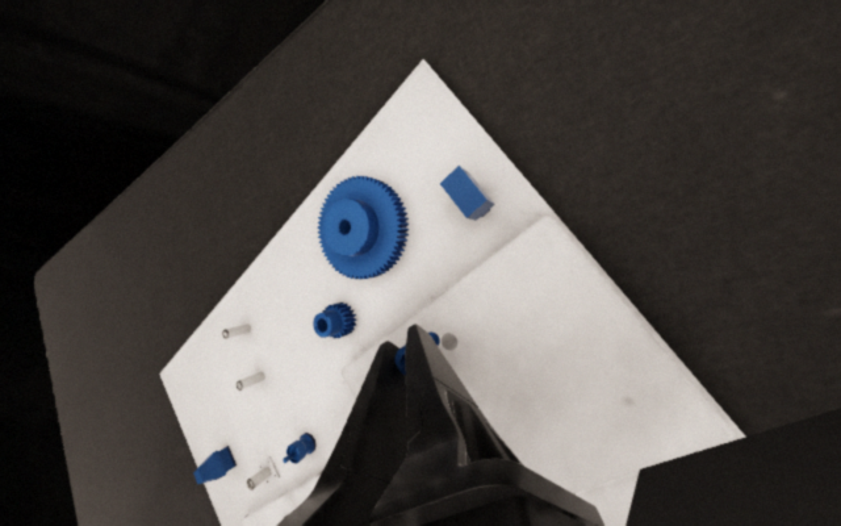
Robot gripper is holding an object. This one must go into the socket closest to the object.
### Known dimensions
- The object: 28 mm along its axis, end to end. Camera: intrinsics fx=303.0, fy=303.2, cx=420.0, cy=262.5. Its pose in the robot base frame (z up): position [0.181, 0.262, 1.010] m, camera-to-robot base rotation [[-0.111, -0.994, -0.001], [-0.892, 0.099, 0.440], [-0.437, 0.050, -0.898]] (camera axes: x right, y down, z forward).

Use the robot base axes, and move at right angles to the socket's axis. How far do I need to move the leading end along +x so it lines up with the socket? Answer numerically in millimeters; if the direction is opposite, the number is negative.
-3.6
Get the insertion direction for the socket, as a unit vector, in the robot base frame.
[0.00, 0.00, -1.00]
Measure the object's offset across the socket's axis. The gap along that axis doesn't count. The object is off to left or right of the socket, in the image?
Left
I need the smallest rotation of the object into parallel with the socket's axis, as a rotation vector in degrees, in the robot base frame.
[-3, 3, 0]
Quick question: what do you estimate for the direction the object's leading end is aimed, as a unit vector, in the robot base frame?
[0.05, 0.05, -1.00]
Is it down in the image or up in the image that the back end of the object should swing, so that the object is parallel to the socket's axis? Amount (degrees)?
Hard to tell from this view: probably between 33° up and 10° down. I'd look again from closer, or from another side.
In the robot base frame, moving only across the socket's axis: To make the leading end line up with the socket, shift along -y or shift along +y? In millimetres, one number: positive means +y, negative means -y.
-5.1
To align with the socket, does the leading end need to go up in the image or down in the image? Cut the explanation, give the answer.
Down
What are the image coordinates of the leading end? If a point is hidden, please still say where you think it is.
(432, 339)
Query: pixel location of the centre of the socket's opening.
(449, 341)
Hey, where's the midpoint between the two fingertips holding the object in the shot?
(405, 339)
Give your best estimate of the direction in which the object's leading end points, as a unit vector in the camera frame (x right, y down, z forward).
[0.39, -0.10, 0.92]
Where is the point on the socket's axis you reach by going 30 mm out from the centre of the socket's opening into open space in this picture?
(424, 361)
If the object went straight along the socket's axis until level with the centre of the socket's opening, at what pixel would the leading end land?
(439, 334)
